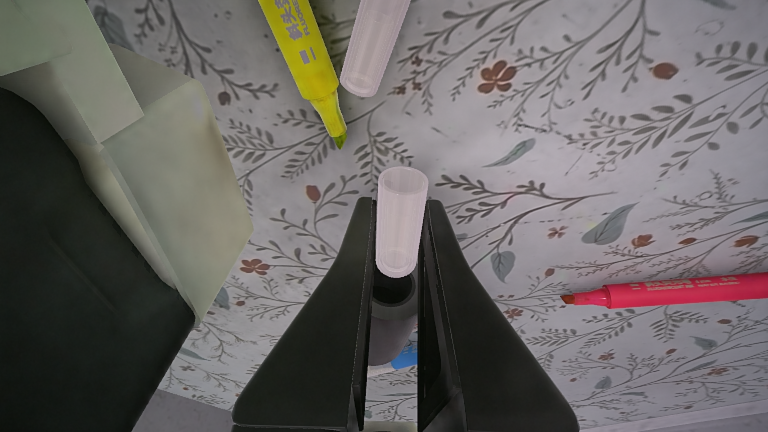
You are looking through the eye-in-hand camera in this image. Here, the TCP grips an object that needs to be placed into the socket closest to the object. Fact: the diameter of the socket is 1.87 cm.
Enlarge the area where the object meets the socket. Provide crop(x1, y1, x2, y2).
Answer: crop(300, 130, 510, 340)
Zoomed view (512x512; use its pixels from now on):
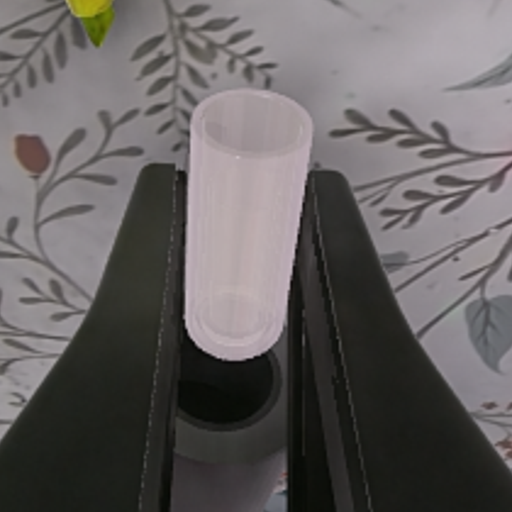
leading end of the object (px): [233, 323]
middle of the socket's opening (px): [215, 370]
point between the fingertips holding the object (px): [239, 206]
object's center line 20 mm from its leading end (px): [242, 221]
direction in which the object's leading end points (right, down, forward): [-0.04, 0.76, 0.65]
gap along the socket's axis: 13 mm
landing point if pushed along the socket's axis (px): [216, 369]
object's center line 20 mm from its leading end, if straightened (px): [265, 234]

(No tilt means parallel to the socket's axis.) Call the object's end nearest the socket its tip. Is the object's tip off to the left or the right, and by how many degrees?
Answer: The right, 10°

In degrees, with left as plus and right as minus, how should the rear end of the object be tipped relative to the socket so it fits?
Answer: -10°

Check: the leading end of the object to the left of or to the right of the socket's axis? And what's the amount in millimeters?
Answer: 0 mm

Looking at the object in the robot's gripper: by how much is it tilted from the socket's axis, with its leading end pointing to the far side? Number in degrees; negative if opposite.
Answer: -3
